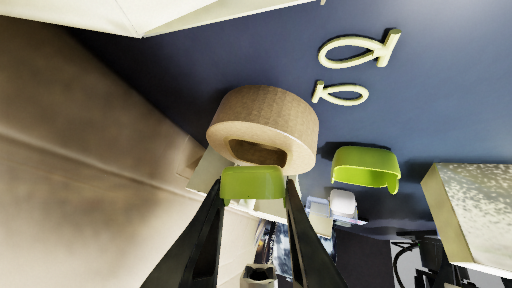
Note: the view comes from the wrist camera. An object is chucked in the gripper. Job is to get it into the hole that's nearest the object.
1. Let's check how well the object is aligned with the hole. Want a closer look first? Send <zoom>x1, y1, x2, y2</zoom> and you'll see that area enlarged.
<zoom>190, 120, 320, 250</zoom>
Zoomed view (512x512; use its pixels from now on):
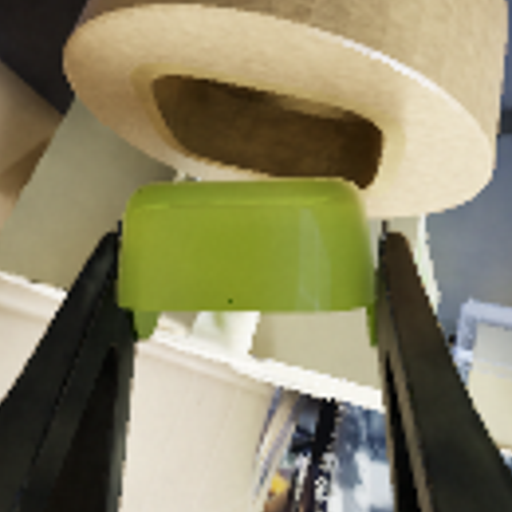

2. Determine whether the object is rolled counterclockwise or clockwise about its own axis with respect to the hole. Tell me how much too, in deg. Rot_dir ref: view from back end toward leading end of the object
Counterclockwise, 6°

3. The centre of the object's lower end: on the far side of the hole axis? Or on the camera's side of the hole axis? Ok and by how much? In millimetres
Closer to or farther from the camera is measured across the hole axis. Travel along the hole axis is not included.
Camera's side, 3 mm

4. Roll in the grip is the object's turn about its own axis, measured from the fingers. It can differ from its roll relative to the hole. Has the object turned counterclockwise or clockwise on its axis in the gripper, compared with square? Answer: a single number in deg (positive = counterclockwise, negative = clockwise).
7

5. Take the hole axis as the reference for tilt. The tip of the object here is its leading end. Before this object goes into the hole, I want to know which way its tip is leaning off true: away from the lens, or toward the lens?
Toward the lens

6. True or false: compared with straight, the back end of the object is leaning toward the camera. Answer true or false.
false

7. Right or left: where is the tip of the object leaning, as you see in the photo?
left

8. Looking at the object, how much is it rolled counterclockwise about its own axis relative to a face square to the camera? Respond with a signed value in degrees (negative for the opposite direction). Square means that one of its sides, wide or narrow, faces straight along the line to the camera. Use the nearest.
13

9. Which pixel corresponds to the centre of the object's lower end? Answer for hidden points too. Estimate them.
[251, 180]

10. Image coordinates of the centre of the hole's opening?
[267, 139]

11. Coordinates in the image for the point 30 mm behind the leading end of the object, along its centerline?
[255, 339]

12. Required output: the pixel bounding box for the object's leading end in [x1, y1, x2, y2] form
[136, 174, 355, 184]

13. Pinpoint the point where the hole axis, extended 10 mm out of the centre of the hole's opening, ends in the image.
[254, 183]

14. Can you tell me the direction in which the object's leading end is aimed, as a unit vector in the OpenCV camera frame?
[-0.02, -0.98, 0.17]

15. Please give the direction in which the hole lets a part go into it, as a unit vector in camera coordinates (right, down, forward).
[0.26, -0.86, 0.44]

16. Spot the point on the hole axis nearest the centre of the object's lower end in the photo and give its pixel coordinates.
[254, 185]

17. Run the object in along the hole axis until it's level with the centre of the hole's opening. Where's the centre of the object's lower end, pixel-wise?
[265, 133]
